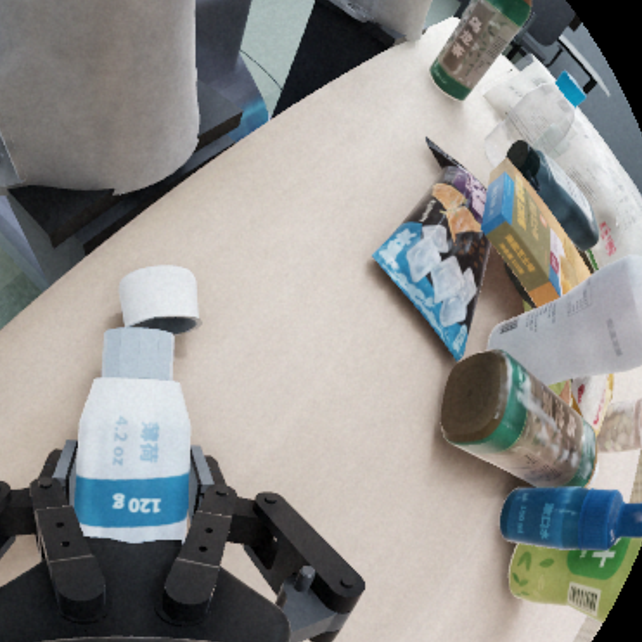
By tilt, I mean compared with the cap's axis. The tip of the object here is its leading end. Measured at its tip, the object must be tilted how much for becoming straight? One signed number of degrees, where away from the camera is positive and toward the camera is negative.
+4°
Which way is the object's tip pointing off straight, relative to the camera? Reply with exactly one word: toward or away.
toward
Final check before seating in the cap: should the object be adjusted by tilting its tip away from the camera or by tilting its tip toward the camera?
It should be adjusted by tilting its tip 4° away from the camera.
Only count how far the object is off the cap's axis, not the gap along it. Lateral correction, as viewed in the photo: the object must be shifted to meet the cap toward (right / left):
Right
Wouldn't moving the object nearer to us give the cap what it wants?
No
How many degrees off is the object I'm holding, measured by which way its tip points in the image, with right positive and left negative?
8°
